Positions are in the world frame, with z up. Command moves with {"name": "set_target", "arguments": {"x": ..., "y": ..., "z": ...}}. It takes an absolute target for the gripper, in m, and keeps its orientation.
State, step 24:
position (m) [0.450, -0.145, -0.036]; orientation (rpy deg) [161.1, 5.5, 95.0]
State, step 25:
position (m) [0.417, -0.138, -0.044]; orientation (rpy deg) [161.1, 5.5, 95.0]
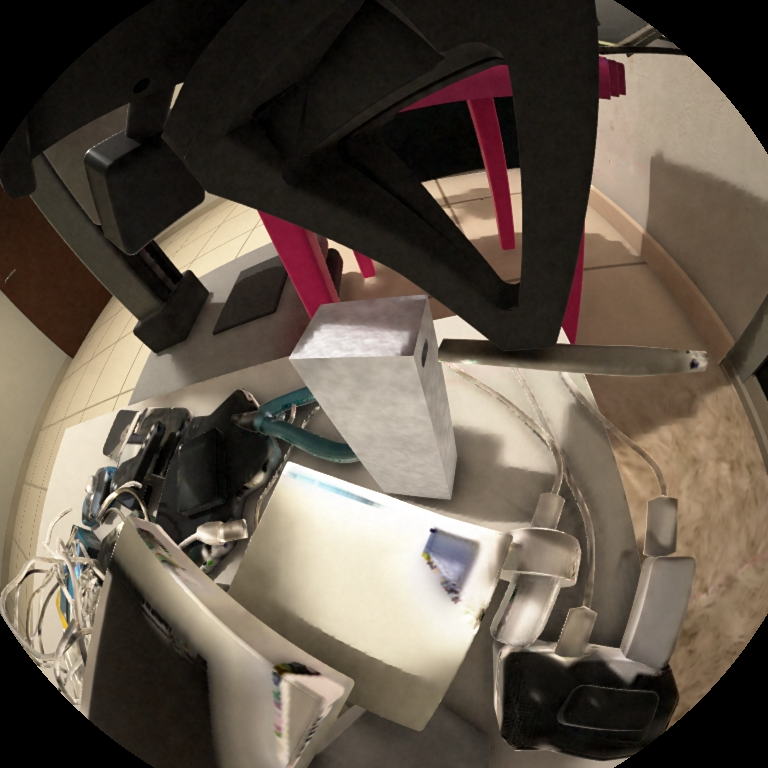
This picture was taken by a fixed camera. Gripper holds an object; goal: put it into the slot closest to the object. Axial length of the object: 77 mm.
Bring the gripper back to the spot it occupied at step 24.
{"name": "set_target", "arguments": {"x": 0.450, "y": -0.145, "z": -0.036}}
